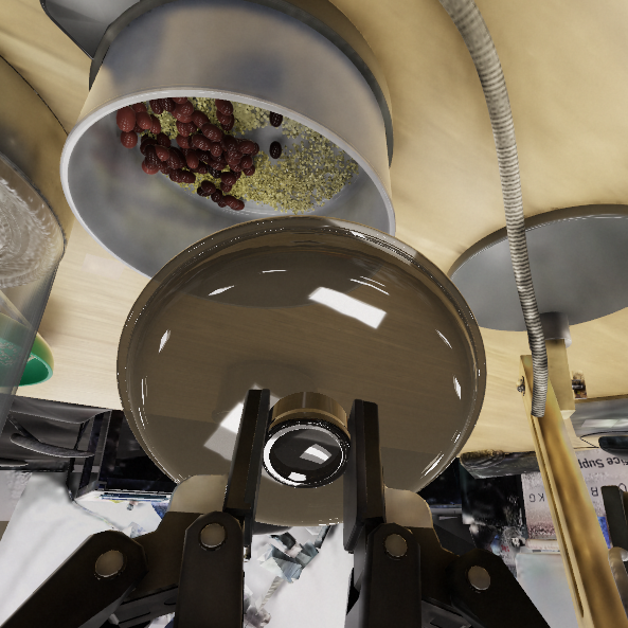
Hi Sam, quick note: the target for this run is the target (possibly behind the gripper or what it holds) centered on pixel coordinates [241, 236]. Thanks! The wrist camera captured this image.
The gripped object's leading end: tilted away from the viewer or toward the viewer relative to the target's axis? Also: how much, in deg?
away, 39 deg

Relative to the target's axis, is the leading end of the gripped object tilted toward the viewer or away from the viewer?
away

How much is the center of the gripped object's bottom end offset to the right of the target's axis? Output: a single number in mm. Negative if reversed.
29.4

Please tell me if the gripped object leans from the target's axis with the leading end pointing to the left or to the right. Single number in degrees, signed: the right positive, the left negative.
3

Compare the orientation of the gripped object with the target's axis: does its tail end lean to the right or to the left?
left

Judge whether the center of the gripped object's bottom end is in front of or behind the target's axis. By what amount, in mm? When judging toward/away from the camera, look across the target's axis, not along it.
in front, 8.6 mm

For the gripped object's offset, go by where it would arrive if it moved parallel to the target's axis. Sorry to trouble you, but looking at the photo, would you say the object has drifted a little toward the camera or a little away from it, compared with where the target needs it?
toward

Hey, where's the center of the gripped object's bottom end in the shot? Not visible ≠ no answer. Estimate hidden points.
[308, 398]

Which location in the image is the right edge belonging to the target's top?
[390, 257]

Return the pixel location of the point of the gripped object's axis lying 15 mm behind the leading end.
[307, 426]

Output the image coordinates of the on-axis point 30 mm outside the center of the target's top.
[232, 302]

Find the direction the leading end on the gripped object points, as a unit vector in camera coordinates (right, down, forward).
[-0.07, -0.51, 0.86]

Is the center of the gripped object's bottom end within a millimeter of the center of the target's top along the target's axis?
no

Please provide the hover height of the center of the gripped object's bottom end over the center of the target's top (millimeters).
68.0 mm

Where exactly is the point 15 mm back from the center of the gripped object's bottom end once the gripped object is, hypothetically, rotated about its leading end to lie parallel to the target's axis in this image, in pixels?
[305, 442]

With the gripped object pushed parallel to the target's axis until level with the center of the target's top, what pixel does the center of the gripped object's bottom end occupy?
[316, 233]
